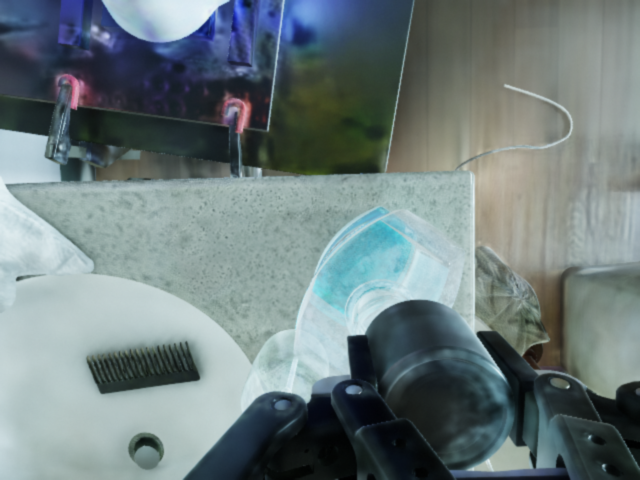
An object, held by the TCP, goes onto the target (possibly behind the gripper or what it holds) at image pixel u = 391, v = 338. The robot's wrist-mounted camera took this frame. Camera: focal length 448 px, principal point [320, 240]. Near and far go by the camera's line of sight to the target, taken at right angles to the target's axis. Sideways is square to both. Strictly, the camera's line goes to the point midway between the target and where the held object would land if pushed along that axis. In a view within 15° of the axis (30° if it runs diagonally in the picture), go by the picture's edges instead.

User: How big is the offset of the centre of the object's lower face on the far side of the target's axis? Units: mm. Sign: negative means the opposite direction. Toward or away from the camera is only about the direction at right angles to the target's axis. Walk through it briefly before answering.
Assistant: Leading end at [417, 351], target at [391, 338]
Gap along the axis ≈ 42.6 mm
Pushed straight on, it lands at [401, 320]
Its miss has a component of 12.7 px toward the camera
Scale that way ≈ 2.07 px/mm
Offset = 12.7 / 2.07 = 6.1 mm
Answer: -6.1

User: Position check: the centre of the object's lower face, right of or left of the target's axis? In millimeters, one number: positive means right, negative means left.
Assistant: 7.7

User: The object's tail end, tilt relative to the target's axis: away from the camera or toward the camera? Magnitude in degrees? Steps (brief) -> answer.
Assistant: If it were straight, the object would be seen about 22° from end-on
It's seen about 27° from end-on
Its tail end leans 27 - 22 = 5° away from the camera, so its leading end points toward the camera
Answer: Away, 5 degrees

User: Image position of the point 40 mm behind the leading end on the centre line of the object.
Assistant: [444, 410]

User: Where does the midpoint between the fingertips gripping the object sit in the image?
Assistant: [419, 355]

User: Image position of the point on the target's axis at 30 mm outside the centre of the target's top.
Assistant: [401, 361]

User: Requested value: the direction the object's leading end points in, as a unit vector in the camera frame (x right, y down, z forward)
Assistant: [0.03, -0.19, 0.98]

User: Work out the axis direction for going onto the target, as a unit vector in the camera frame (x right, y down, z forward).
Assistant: [0.03, -0.09, 1.00]

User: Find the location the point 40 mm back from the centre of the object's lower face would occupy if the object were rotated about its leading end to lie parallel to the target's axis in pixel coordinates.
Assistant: [443, 398]
